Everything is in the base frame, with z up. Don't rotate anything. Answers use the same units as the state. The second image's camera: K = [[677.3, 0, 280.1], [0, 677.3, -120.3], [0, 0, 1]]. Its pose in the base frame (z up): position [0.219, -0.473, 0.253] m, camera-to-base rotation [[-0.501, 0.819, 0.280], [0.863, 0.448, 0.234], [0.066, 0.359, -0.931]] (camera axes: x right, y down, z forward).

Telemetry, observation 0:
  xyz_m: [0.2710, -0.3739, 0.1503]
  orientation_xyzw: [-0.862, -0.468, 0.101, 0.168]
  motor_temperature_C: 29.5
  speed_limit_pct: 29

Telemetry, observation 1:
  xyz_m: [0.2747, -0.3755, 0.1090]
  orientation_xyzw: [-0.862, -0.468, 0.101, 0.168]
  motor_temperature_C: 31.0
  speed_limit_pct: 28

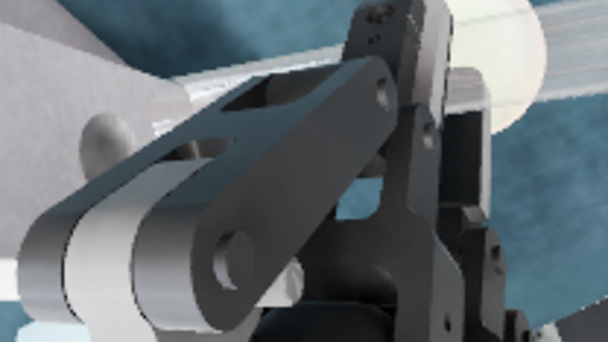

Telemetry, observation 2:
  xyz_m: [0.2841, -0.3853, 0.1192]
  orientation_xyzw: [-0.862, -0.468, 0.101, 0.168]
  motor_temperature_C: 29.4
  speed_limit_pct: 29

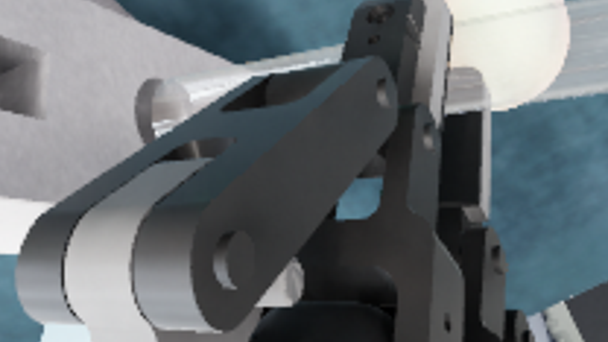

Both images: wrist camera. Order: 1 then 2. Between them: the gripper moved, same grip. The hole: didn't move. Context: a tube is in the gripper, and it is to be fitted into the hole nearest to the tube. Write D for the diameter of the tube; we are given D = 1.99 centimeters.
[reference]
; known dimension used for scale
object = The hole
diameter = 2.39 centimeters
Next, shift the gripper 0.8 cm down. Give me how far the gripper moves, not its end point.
[0.0000, 0.0000, -0.0080]

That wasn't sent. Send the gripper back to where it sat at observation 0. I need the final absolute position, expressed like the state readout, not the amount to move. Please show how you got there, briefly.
Now at [0.2841, -0.3853, 0.1192]
Move by [-0.0131, 0.0114, 0.0311]
x: 0.2841 - 0.0131 = 0.2710
y: -0.3853 + 0.0114 = -0.3739
z: 0.1192 + 0.0311 = 0.1503
=> [0.2710, -0.3739, 0.1503]
